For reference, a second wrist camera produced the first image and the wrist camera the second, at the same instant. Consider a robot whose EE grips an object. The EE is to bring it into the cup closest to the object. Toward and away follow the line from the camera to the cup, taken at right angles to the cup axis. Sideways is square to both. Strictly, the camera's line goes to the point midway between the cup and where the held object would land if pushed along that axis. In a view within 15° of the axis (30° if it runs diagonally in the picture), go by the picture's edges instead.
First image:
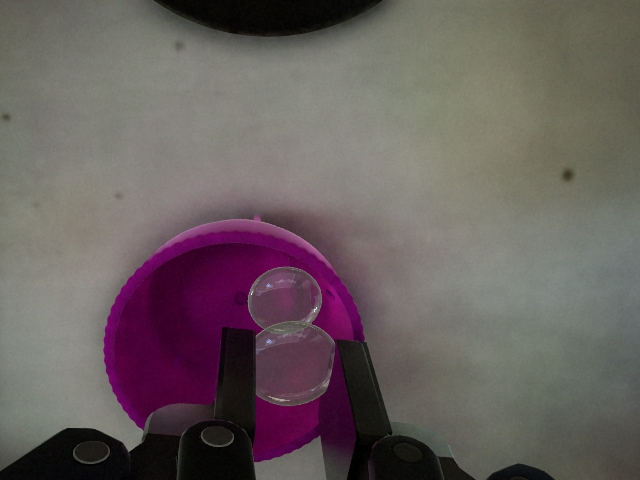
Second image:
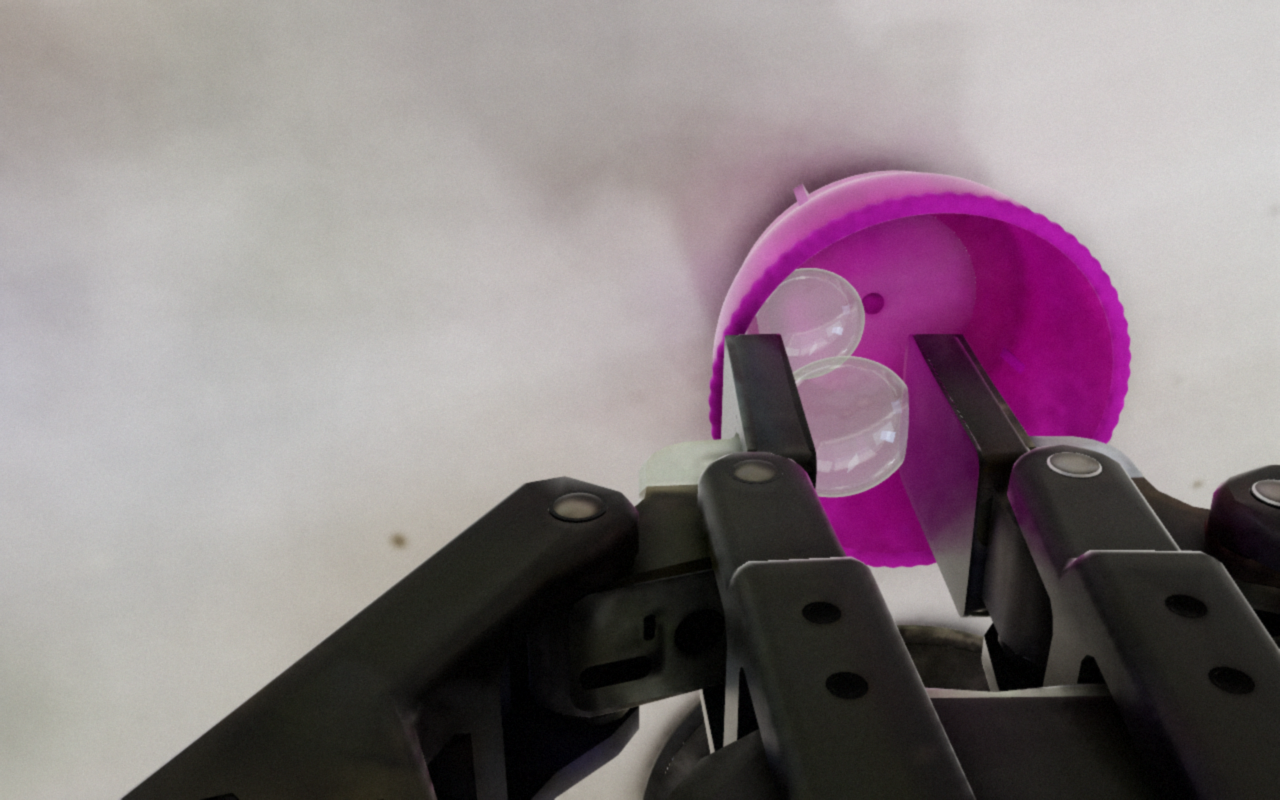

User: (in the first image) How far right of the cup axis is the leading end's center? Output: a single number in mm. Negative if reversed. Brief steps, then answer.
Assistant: Leading end at (290, 358), cup at (235, 356)
Gap along the axis ≈ 1.8 mm
Pushed straight in, it lands at (290, 354)
Its miss has a component of 54.5 px right
Scale that way ≈ 4.38 px/mm
Offset = 54.5 / 4.38 = 12.4 mm
So: +12.4
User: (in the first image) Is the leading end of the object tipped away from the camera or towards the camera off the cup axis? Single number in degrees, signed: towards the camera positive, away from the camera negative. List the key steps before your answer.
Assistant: If it were straight, the object would be seen about 28° from end-on
It's seen about 32° from end-on
Its tail end leans 32 - 28 = 4° away from the camera, so its leading end points towards the camera
So: +4
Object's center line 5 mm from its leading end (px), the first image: (291, 370)
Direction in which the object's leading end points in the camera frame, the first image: [-0.09, -0.38, 0.92]
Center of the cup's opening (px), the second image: (920, 398)
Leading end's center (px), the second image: (835, 419)
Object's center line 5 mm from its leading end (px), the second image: (841, 436)
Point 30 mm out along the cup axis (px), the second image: (981, 518)
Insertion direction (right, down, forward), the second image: [-0.04, -0.48, 0.88]
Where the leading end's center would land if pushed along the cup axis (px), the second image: (833, 413)
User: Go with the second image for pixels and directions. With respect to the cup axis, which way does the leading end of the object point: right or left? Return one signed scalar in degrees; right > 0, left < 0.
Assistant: 0
